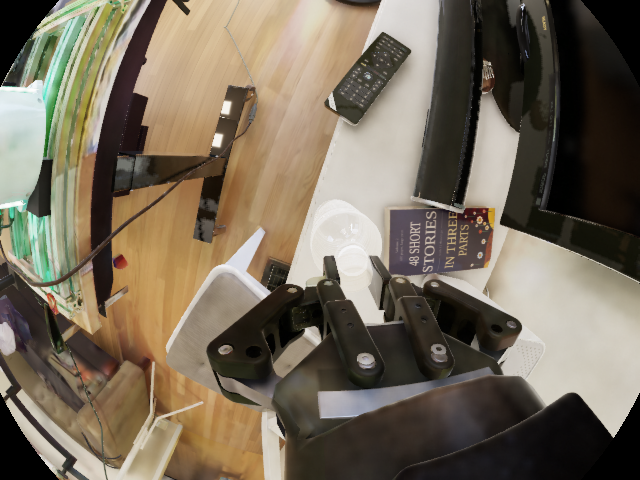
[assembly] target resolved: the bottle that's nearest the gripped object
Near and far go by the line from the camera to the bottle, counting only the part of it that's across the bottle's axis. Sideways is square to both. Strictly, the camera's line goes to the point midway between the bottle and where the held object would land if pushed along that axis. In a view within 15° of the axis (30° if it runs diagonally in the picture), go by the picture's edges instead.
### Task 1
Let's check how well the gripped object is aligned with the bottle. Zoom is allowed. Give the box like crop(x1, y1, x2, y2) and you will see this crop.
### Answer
crop(290, 200, 390, 300)
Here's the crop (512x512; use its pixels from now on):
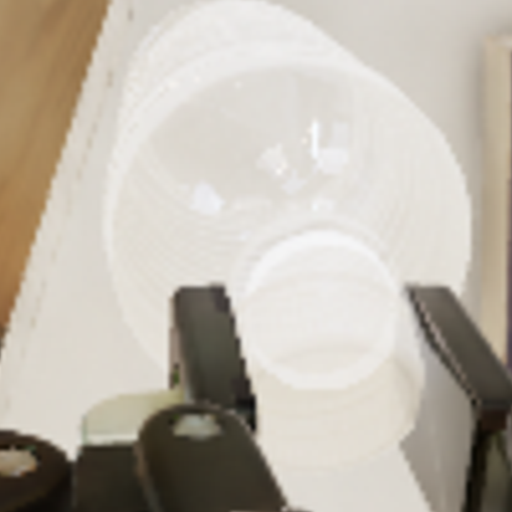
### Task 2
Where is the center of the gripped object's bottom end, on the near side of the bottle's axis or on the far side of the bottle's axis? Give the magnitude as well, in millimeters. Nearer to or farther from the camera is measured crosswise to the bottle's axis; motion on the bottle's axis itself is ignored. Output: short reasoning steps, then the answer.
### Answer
Leading end at x=313, y=348, bottle at x=324, y=319
Gap along the axis ≈ 8.0 mm
Pushed straight on, it lands at x=306, y=328
Its miss has a component of 1.1 px to the far side
Scale that way ≈ 6.71 px/mm
Offset = 1.1 / 6.71 = 0.2 mm
Answer: Far side, 0.2 mm
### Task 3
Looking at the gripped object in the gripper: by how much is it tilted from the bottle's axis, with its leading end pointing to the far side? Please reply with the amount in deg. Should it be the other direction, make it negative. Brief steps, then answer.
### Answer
If it were straight, the gripped object would be seen about 22° from end-on
It's seen about 46° from end-on
Its back end leans 46 - 22 = 24° to the far side, so its leading end points to the near side
Answer: -24
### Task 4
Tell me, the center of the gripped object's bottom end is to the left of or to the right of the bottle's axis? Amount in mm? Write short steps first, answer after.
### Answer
Leading end at x=313, y=348, bottle at x=324, y=319
Gap along the axis ≈ 8.0 mm
Pushed straight on, it lands at x=306, y=328
Its miss has a component of 20.1 px left
Scale that way ≈ 7.19 px/mm
Offset = 20.1 / 7.19 = 2.8 mm
Answer: Left, 2.8 mm
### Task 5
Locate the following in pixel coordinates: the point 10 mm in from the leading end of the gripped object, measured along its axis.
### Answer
x=324, y=403
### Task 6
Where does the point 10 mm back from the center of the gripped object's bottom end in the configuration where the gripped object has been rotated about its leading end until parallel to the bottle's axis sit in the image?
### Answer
x=323, y=376
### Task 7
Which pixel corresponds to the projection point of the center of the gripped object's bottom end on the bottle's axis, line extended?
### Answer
x=332, y=339
